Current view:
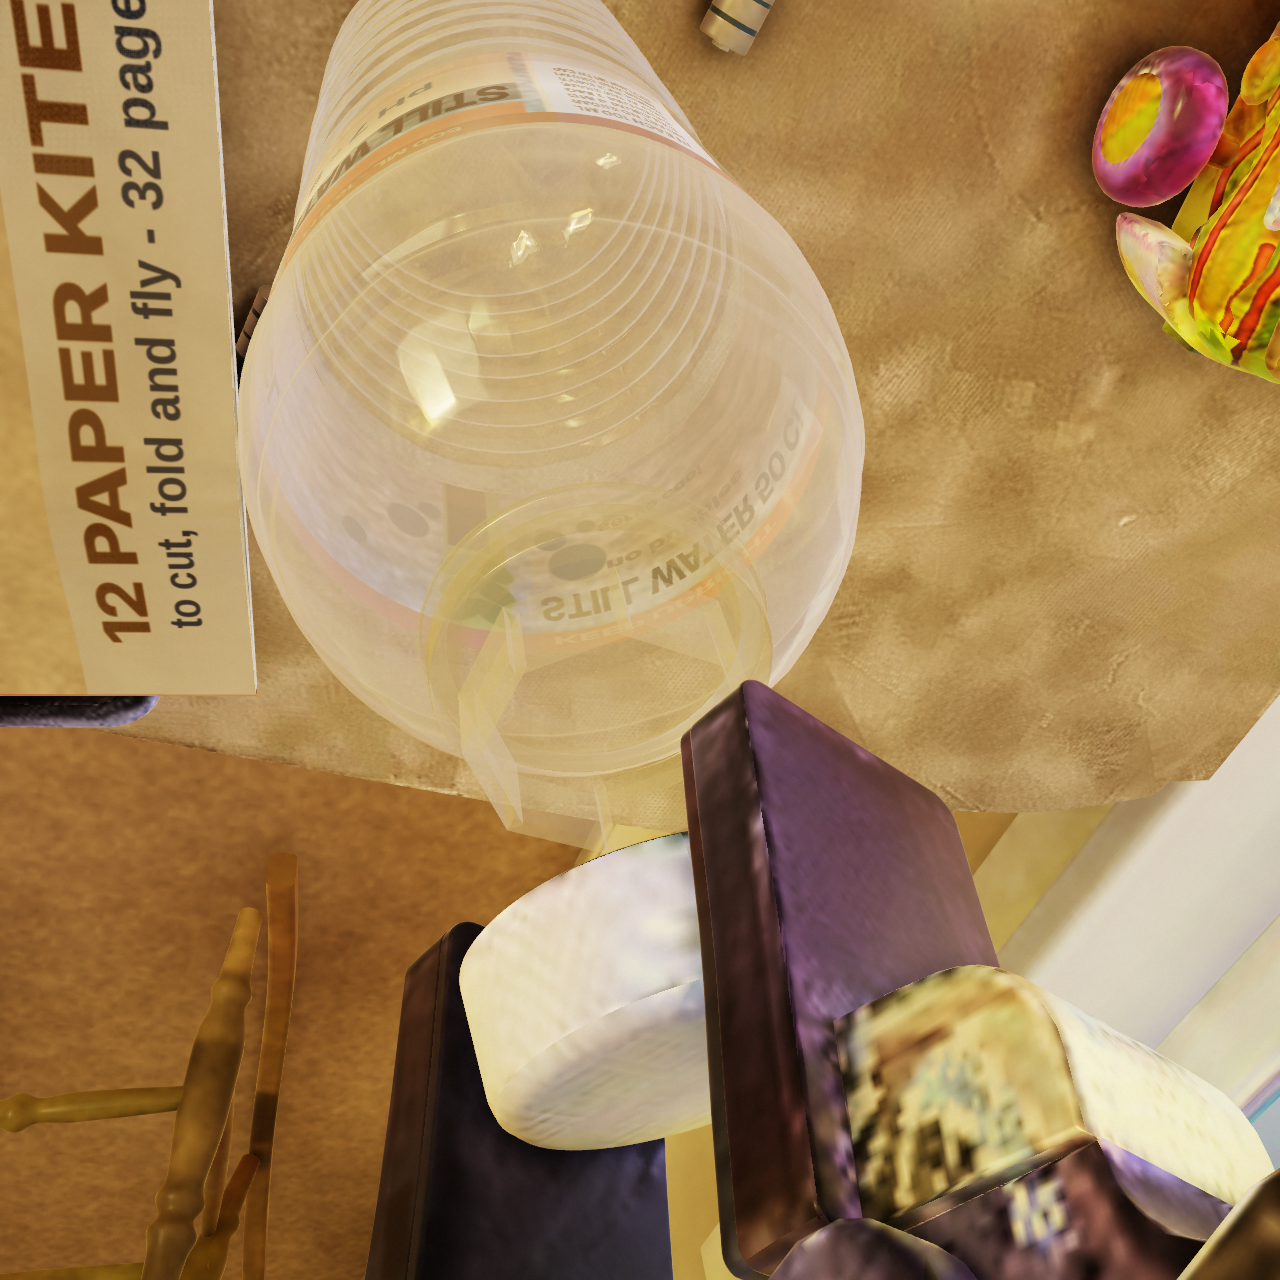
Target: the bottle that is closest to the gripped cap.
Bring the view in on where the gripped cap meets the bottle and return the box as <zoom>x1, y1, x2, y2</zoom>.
<zoom>220, 440, 990, 1210</zoom>
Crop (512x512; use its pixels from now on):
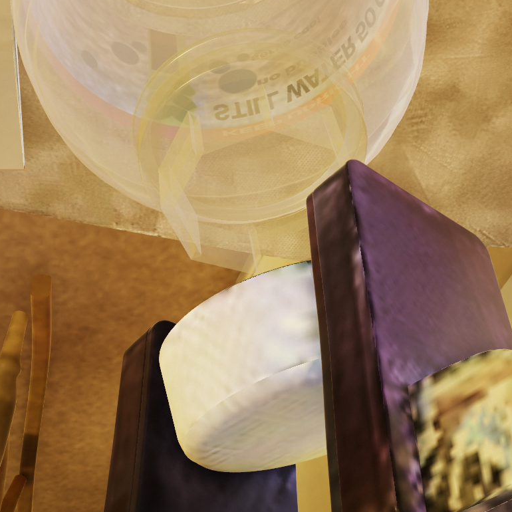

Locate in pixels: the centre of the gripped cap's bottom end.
(288, 327)

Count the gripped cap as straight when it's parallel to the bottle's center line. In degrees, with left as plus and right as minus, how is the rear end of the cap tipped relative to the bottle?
-6°

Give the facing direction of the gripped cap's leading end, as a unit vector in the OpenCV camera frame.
[-0.28, -0.76, 0.59]

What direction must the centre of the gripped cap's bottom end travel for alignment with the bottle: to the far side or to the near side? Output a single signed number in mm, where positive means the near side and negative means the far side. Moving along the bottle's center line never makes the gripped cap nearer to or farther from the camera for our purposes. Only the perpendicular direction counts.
7.9

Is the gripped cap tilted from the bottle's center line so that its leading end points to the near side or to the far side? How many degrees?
16° to the near side

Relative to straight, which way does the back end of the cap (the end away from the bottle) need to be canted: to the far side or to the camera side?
Camera side

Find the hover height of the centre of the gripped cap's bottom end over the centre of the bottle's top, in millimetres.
12.0

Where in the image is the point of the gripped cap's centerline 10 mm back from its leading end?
(315, 413)

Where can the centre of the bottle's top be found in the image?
(264, 203)
